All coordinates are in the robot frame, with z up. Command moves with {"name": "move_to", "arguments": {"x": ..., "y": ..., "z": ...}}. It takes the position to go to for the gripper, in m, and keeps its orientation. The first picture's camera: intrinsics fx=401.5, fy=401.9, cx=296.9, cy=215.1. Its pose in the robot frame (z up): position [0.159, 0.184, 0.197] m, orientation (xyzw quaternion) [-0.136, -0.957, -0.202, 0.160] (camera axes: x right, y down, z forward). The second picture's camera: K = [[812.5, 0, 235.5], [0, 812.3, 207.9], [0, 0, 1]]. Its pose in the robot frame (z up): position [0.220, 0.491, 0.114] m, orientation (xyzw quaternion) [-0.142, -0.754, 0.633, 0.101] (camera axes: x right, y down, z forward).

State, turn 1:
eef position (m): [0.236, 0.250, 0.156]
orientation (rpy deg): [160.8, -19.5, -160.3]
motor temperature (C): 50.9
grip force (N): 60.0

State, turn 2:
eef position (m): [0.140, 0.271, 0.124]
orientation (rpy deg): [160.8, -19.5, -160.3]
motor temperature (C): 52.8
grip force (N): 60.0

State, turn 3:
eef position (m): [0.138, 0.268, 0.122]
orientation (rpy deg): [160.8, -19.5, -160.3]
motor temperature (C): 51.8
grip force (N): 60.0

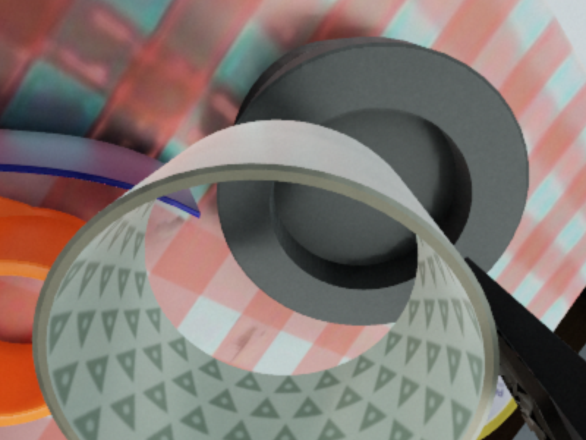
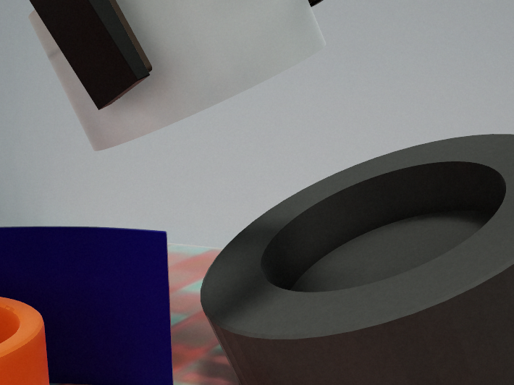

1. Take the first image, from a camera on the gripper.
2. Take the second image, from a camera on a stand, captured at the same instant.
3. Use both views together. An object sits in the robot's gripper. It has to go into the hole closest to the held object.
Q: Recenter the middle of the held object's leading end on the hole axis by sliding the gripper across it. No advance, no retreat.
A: {"name": "move_to", "arguments": {"x": 0.110, "y": 0.285, "z": 0.134}}

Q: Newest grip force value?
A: 60.0 N

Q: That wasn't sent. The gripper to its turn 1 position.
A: {"name": "move_to", "arguments": {"x": 0.236, "y": 0.250, "z": 0.156}}
